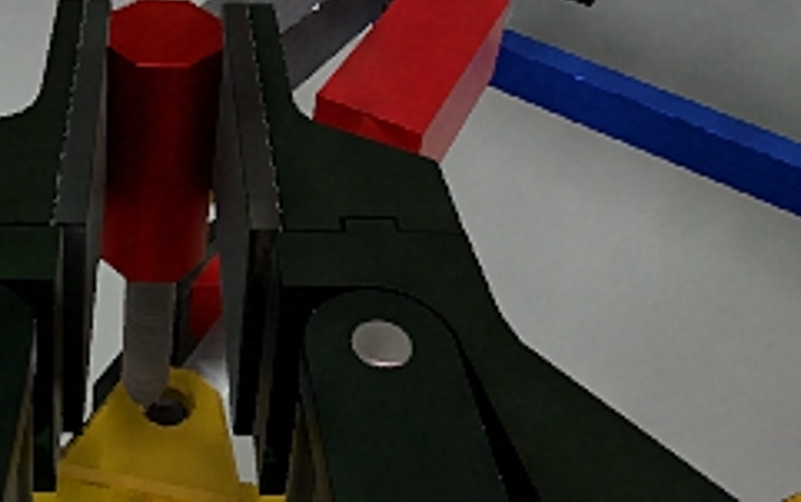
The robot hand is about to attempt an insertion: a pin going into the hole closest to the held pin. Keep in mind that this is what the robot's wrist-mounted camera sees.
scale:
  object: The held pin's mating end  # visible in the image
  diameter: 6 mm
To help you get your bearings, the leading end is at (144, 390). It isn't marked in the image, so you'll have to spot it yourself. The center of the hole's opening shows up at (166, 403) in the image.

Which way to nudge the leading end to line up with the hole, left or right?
Right

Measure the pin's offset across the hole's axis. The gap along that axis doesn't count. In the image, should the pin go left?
No

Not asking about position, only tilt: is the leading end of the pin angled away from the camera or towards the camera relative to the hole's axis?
Away

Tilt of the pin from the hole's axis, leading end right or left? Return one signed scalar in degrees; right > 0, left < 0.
+0.7

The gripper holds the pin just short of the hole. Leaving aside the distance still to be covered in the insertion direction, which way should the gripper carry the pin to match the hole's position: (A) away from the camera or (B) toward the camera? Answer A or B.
A

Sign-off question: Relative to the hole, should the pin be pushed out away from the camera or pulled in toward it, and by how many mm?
Out away from the camera, 7 mm

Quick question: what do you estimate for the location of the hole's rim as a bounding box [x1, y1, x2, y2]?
[143, 384, 190, 423]

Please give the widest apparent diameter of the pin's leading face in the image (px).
42 px

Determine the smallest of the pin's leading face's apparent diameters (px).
36 px

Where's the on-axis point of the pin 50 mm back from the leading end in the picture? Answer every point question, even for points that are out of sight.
(161, 77)

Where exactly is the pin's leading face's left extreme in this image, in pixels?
(123, 389)

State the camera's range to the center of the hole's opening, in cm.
16.3 cm

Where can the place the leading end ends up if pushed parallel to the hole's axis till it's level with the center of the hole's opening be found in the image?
(140, 449)
